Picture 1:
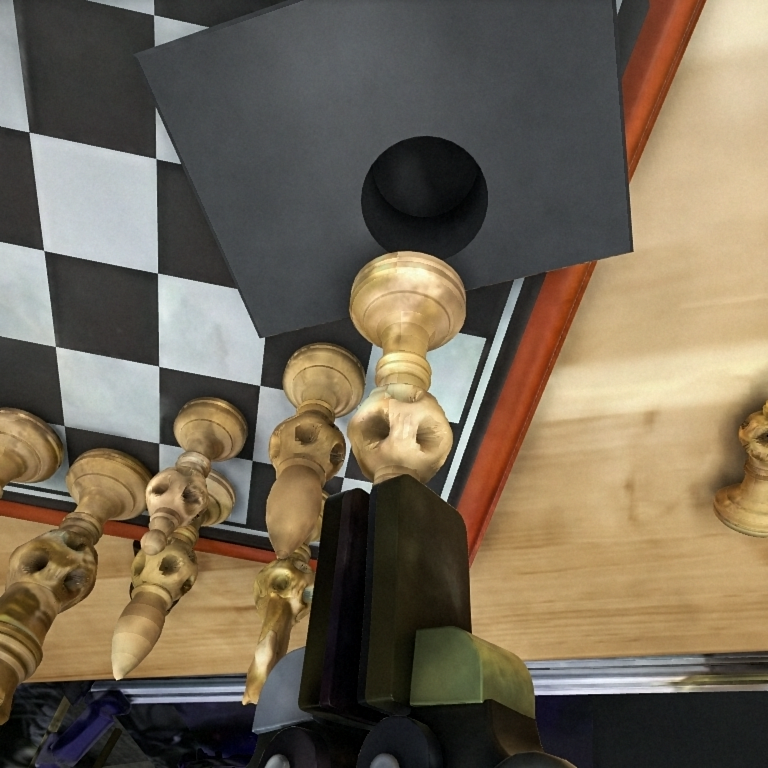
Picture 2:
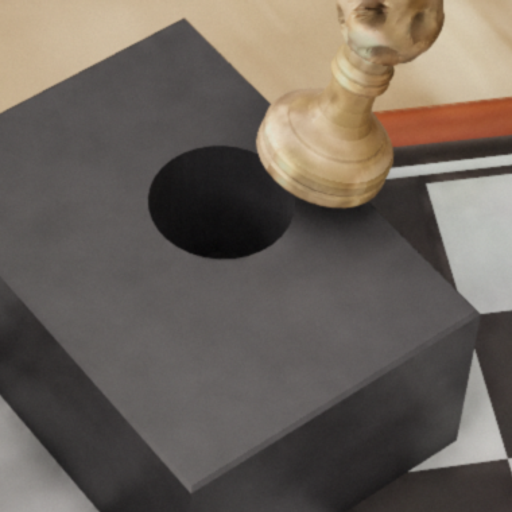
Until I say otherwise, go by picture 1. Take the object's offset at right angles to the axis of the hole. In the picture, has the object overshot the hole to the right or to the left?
It has overshot to the left.
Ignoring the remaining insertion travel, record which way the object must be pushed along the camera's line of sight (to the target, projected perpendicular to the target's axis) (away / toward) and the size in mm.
Toward, 20.4 mm
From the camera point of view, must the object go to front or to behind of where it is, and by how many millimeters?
To front, 20.4 mm
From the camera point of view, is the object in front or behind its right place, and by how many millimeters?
Behind, 20.4 mm
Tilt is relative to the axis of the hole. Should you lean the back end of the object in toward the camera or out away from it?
toward
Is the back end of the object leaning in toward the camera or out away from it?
away
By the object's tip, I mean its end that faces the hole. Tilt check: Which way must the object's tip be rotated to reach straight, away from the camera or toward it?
The tip must be rotated 16° away from the camera.
